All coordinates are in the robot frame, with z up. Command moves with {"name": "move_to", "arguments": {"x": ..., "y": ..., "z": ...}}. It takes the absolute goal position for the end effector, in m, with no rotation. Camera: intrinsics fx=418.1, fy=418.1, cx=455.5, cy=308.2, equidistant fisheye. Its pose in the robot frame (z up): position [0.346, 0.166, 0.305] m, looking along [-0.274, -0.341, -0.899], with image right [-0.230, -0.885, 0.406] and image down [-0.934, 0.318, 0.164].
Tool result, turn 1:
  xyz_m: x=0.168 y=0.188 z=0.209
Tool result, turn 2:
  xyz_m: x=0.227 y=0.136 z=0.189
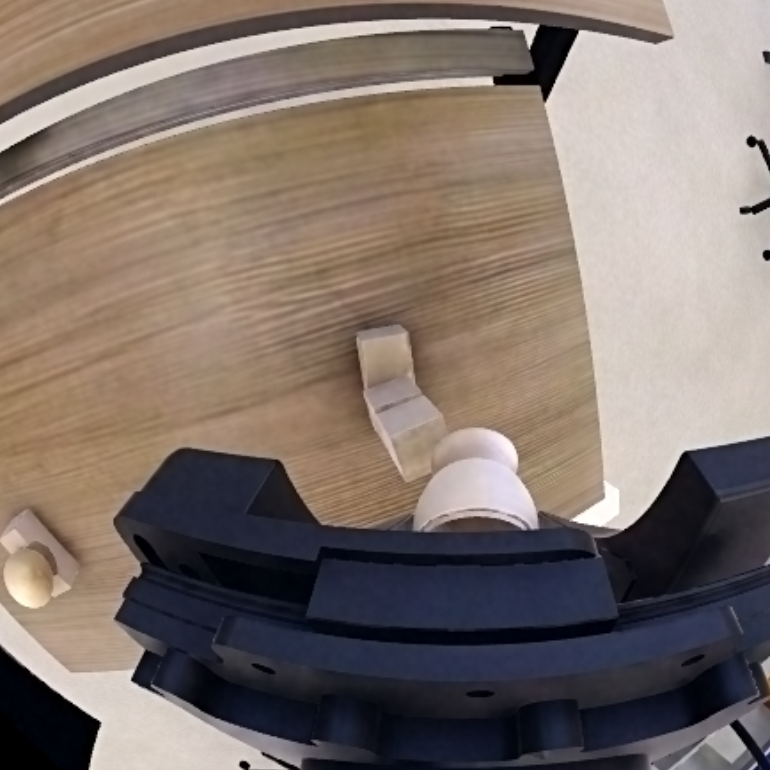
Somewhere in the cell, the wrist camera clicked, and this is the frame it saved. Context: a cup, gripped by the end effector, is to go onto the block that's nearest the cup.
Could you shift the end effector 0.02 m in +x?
{"name": "move_to", "arguments": {"x": 0.247, "y": 0.136, "z": 0.189}}

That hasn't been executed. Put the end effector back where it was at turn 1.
{"name": "move_to", "arguments": {"x": 0.168, "y": 0.188, "z": 0.209}}

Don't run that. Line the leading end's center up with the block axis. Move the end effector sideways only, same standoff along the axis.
{"name": "move_to", "arguments": {"x": 0.231, "y": 0.153, "z": 0.189}}
